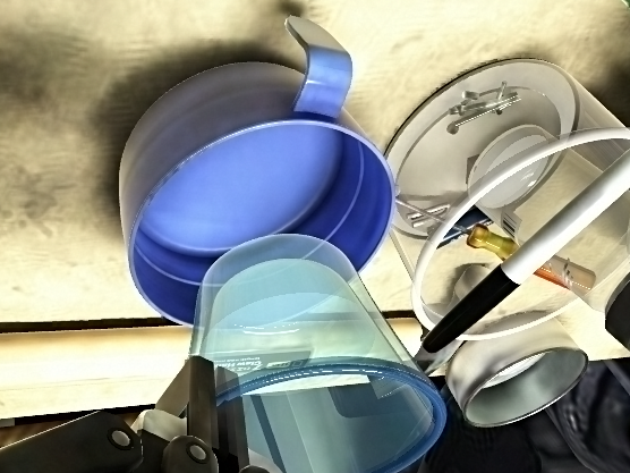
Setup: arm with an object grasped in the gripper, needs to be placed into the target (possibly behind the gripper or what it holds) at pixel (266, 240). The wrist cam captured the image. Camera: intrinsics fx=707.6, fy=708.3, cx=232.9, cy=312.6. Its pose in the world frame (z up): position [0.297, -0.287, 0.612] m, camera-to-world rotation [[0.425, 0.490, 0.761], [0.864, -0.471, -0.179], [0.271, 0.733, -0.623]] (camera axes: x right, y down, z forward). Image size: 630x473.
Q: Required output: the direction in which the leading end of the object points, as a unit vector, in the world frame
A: [0.03, 0.16, -0.99]
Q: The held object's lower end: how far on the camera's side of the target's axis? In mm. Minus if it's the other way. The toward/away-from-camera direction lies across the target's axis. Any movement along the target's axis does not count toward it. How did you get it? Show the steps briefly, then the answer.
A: Leading end at (275,283), target at (266,240)
Gap along the axis ≈ 33.9 mm
Pushed straight in, it lands at (246,218)
Its miss has a component of 27.8 px closer to the camera
Scale that way ≈ 1.85 px/mm
Offset = 27.8 / 1.85 = 15.0 mm
=> 15.0
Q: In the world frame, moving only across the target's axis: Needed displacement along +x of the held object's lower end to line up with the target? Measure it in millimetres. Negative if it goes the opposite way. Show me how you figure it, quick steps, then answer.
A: Move right ≈ 3.4 mm, along [0.13, 0.99, 0.00]
Move farther from the camera ≈ 15.0 mm, along [0.99, -0.13, 0.00]
x: 3.4 × 0.13 + 15.0 × 0.99 = 15.3 mm
=> 15.3
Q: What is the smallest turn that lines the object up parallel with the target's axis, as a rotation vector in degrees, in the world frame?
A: [-9, 2, 0]
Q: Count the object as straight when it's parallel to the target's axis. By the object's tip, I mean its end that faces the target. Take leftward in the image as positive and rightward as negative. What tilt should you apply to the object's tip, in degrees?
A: 9°
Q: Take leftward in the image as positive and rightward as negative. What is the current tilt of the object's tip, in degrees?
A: -9°
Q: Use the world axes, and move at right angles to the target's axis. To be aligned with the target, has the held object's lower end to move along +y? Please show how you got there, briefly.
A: Move right ≈ 3.4 mm, along [0.13, 0.99, 0.00]
Move farther from the camera ≈ 15.0 mm, along [0.99, -0.13, 0.00]
y: 3.4 × 0.99 + 15.0 × -0.13 = 1.4 mm
=> Yes
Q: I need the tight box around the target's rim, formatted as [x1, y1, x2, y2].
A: [134, 124, 391, 328]
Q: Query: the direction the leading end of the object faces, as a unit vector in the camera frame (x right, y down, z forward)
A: [-0.12, -0.79, 0.61]
